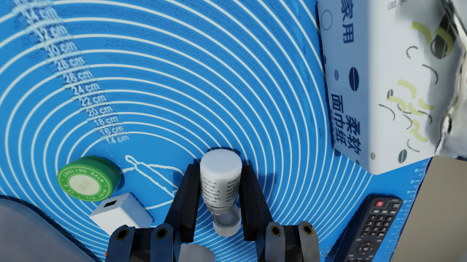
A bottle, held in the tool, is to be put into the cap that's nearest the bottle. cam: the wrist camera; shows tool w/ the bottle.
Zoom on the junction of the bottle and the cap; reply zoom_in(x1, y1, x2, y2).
zoom_in(140, 132, 270, 262)
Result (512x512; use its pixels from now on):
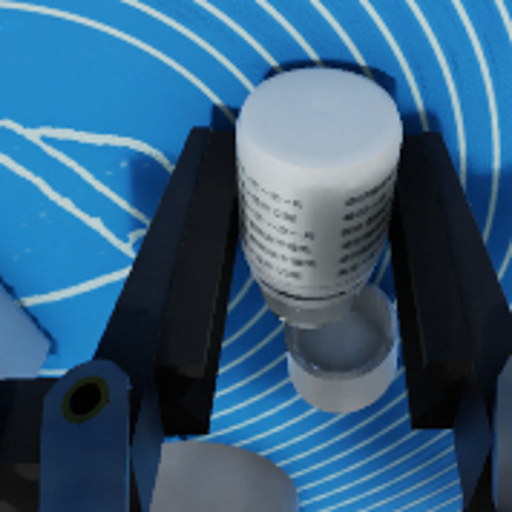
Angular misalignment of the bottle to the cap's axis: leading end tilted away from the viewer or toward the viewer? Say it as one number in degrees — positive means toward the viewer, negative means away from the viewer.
-5
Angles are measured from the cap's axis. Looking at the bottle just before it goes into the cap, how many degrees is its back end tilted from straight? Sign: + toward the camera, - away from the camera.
+5°
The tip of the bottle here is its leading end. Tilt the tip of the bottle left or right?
Right
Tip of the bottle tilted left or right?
Left
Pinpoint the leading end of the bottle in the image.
(310, 283)
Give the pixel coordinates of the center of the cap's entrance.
(341, 323)
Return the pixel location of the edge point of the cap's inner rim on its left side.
(291, 329)
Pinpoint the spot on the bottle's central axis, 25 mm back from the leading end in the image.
(314, 217)
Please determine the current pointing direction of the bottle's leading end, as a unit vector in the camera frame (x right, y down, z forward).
[-0.09, 0.88, 0.46]
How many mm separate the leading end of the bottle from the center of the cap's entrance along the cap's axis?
18.6 mm
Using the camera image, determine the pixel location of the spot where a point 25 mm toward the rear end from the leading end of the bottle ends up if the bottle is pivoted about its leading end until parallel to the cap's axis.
(304, 211)
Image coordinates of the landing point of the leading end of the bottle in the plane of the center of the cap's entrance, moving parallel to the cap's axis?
(314, 330)
